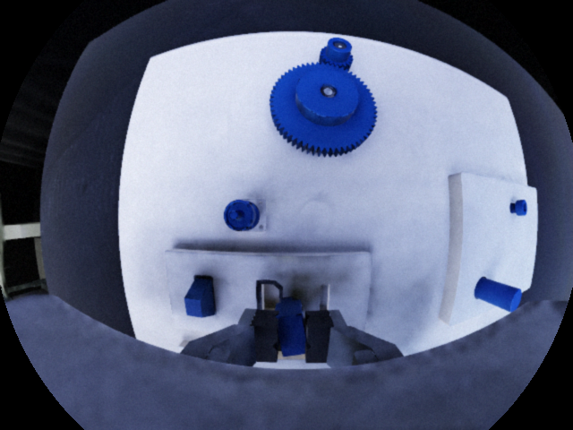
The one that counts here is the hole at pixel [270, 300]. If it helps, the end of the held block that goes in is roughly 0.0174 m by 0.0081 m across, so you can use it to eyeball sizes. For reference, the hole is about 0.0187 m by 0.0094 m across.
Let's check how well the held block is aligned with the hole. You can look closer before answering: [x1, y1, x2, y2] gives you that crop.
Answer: [240, 270, 340, 370]
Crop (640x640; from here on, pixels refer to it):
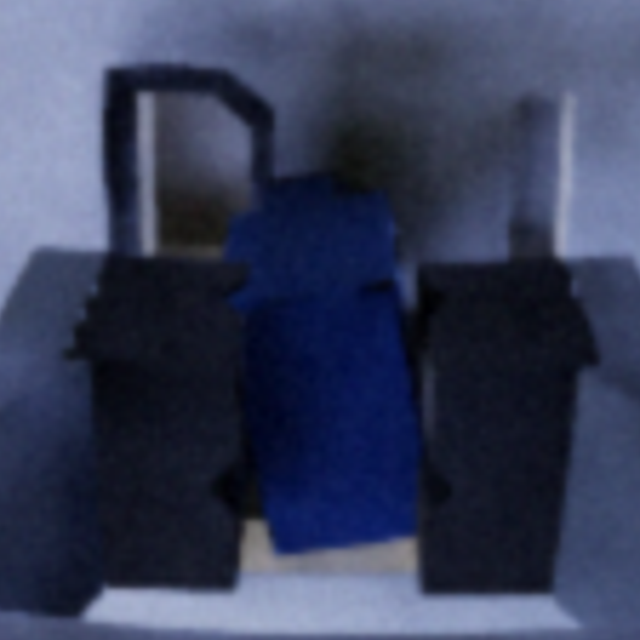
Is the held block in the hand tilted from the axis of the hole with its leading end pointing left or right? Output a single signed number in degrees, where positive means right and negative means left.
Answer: 1
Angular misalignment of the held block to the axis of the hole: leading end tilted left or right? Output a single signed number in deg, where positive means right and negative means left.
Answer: 1
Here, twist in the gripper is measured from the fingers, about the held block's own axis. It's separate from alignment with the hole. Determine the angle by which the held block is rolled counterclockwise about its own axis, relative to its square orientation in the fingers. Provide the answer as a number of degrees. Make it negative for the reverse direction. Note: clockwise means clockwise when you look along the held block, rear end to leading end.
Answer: 11
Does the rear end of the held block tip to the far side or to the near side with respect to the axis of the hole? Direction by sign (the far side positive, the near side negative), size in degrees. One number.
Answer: -1
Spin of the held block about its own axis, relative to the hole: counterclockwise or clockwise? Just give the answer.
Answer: Counterclockwise
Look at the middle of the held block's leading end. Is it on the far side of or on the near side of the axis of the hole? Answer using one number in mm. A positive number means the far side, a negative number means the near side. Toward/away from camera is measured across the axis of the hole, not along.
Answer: 4
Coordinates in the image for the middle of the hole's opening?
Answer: (194, 197)
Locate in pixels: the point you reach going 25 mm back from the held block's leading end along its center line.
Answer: (333, 423)
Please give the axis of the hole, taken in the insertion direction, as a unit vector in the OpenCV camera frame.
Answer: [0.02, 0.01, 1.00]
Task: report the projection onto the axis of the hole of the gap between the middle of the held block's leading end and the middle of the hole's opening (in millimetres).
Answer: 2 mm
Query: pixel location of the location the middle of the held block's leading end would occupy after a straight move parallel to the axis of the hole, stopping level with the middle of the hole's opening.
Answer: (333, 255)
